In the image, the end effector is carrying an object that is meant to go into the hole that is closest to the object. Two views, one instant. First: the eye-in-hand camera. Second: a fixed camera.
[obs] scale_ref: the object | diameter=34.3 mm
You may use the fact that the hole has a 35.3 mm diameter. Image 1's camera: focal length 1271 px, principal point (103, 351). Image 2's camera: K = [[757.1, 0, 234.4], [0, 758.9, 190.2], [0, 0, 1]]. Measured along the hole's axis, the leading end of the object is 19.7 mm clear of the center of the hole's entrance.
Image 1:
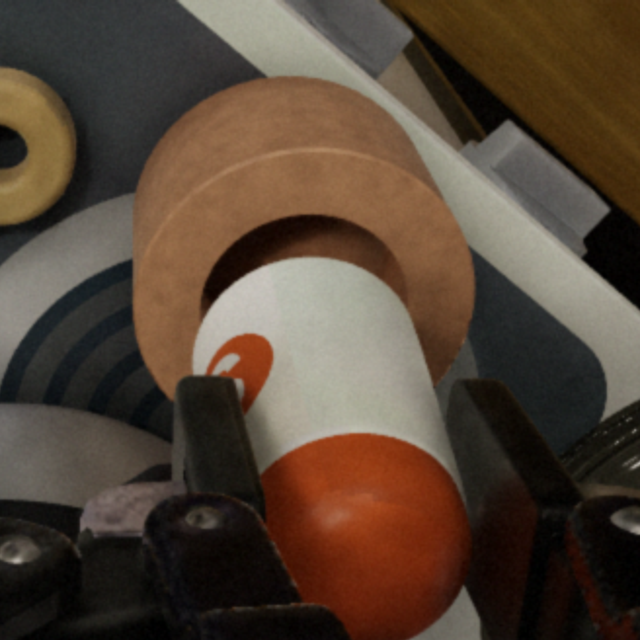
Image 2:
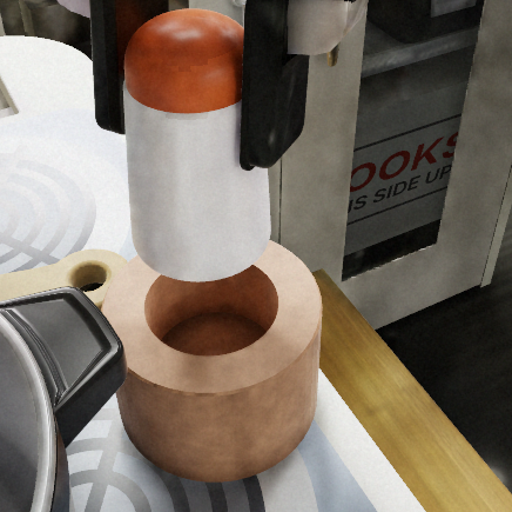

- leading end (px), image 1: (301, 352)
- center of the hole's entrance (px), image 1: (303, 309)
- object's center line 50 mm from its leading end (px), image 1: (355, 551)
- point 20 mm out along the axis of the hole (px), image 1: (318, 369)
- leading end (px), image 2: (201, 237)
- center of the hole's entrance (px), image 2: (211, 302)
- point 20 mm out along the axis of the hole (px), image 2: (207, 246)
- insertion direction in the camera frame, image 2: [0.03, 0.78, 0.63]
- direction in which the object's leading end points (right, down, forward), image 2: [0.02, 0.78, 0.62]
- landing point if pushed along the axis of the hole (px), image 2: (206, 291)
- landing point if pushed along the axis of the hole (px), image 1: (288, 294)
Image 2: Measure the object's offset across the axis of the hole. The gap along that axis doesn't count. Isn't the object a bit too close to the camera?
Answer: No
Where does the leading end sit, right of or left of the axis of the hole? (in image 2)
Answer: left
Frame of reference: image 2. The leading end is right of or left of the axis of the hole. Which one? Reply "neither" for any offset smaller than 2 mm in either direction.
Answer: neither
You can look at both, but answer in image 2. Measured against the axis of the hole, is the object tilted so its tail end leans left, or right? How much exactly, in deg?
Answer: right, 1°
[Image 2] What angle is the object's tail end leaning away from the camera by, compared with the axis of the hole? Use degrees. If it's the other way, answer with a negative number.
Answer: 0
